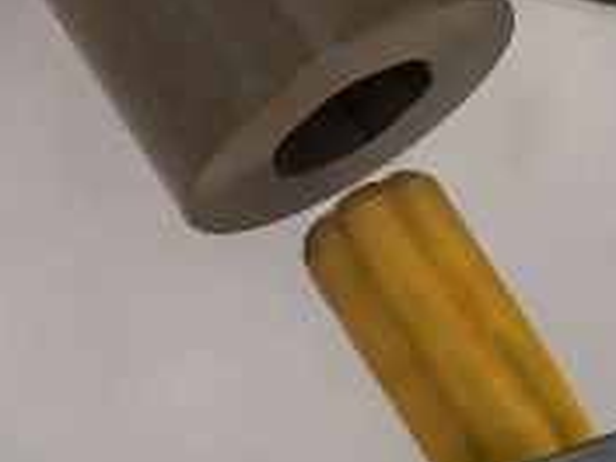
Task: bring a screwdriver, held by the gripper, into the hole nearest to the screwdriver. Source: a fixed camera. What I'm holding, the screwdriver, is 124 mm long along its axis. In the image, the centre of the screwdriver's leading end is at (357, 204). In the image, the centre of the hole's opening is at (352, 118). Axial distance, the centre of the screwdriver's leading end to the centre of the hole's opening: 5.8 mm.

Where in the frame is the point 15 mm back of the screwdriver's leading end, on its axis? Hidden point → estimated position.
(458, 360)
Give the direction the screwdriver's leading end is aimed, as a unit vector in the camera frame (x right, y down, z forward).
[-0.53, -0.80, 0.29]
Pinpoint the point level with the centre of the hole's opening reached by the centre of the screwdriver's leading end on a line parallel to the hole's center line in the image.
(318, 145)
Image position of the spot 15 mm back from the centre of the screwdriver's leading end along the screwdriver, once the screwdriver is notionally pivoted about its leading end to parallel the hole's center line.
(460, 359)
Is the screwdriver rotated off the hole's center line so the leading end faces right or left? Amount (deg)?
right, 1 deg
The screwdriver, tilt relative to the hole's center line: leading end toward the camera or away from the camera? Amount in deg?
0 deg
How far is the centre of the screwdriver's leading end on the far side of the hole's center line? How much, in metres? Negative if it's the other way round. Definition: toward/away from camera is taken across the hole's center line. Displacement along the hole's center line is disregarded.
0.0009
